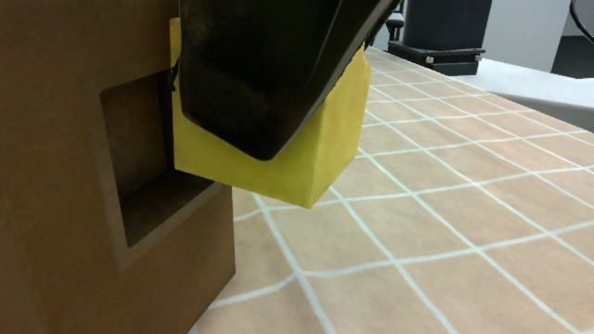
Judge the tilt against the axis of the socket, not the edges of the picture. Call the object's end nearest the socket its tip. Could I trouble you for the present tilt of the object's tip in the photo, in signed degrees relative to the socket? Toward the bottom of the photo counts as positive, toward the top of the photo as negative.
-4°
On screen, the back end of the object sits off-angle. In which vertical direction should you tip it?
Up
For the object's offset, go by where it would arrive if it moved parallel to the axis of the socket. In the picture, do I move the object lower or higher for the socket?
Move it lower in the picture.
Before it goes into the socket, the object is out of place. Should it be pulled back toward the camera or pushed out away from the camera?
Pulled back
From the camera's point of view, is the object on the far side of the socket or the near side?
The far side
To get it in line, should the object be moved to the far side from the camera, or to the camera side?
To the camera side, 8 mm.
